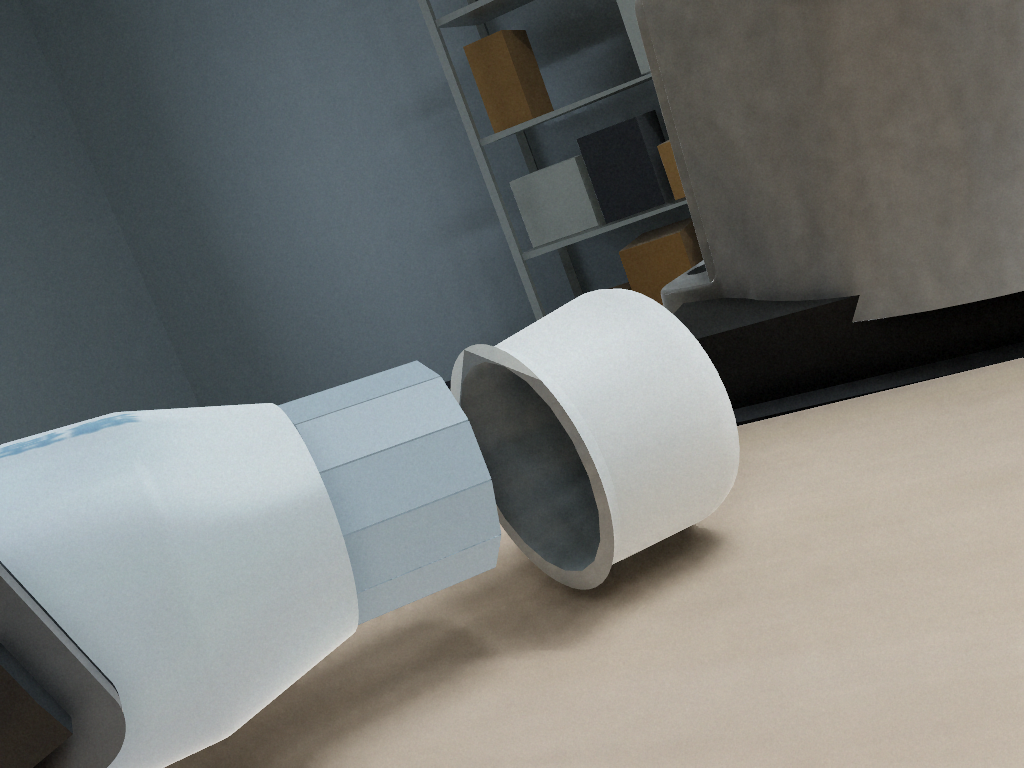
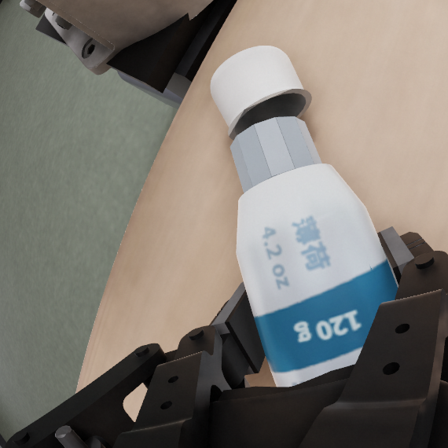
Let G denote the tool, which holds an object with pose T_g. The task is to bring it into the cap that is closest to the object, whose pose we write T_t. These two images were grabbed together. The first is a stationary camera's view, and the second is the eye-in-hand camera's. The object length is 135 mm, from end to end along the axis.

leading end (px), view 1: (448, 466)
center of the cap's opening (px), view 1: (525, 468)
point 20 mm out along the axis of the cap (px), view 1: (411, 530)
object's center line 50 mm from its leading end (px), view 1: (99, 593)
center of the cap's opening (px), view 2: (270, 117)
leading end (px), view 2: (268, 138)
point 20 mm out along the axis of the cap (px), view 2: (291, 157)
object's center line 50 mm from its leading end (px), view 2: (310, 255)
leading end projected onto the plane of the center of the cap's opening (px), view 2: (259, 119)
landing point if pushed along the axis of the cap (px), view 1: (501, 439)
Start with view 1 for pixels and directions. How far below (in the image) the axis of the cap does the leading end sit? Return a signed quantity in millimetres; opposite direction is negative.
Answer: -5.5
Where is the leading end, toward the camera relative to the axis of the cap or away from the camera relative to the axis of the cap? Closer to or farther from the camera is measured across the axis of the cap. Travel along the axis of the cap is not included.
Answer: away
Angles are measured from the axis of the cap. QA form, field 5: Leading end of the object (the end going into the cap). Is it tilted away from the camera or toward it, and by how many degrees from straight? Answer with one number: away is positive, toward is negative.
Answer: -3°
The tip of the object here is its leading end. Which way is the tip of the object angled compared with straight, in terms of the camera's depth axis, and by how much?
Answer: Toward the camera, 3°
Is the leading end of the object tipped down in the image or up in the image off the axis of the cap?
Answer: down
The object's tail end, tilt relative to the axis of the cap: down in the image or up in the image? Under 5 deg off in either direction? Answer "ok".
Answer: up
